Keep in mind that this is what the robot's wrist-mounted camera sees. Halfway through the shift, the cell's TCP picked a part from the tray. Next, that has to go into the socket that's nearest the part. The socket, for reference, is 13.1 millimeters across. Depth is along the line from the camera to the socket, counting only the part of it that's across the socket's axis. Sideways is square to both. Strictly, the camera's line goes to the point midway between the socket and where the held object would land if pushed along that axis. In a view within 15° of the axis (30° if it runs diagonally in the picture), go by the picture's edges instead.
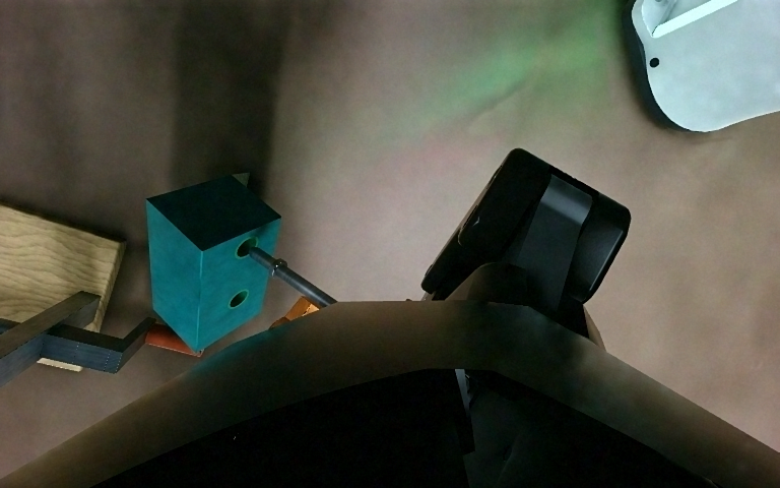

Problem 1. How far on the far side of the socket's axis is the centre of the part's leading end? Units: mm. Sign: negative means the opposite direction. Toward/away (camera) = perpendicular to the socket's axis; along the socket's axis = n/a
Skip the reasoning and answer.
-3.6
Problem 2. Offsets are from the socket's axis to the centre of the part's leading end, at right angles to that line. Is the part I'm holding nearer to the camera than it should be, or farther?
It's nearer than it should be.
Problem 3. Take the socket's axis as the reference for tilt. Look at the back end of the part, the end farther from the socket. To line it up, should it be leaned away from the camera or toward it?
Away
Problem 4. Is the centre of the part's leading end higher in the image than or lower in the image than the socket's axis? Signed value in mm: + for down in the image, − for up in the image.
-0.6
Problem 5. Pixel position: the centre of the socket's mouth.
[246, 247]
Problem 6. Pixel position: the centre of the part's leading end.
[251, 250]
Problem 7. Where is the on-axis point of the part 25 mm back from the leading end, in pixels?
[284, 273]
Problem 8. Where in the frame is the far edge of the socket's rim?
[251, 251]
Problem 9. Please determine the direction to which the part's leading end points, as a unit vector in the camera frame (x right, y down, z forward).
[-0.82, -0.48, 0.33]
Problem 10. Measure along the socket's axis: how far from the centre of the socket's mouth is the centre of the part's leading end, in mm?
5.6 mm
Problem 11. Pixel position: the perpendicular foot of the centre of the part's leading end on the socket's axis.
[253, 253]
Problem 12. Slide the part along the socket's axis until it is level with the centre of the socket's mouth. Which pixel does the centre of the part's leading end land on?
[245, 244]
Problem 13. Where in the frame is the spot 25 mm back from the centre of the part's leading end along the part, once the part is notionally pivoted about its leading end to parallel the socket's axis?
[282, 278]
